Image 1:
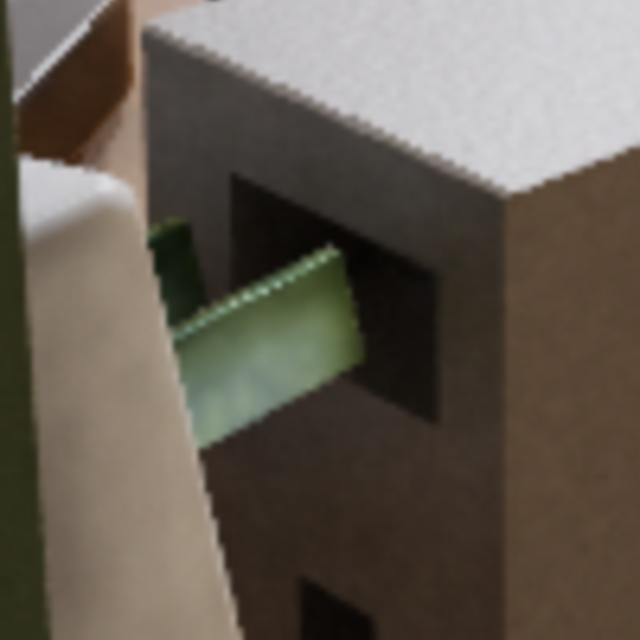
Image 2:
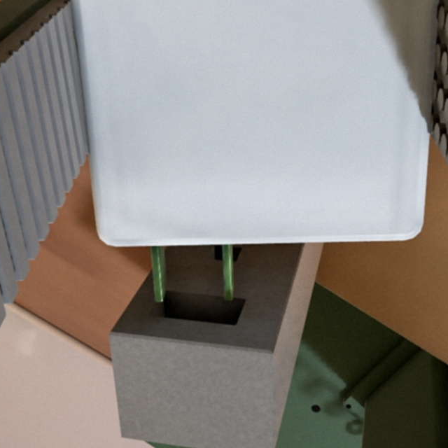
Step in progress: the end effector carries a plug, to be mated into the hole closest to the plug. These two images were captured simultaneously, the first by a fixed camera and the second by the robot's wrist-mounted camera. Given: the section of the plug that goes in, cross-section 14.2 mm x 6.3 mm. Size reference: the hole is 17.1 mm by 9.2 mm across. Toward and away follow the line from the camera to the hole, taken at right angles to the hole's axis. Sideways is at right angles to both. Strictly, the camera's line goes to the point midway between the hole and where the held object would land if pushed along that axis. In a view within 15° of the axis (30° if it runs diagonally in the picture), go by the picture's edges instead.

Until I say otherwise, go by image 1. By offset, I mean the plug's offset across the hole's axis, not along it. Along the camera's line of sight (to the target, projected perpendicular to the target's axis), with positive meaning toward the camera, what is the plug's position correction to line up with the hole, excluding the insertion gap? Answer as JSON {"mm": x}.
{"mm": -1}
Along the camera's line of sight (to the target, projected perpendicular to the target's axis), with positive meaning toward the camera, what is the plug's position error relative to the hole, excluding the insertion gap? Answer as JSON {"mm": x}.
{"mm": 1}
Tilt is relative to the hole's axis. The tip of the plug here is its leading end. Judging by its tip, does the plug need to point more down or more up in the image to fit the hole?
down
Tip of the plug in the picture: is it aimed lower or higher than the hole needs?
higher
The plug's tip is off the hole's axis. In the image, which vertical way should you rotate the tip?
Down
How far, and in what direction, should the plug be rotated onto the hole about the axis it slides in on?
12 degrees clockwise
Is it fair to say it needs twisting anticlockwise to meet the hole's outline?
No
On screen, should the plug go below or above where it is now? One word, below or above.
below
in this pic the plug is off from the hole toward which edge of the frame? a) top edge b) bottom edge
a
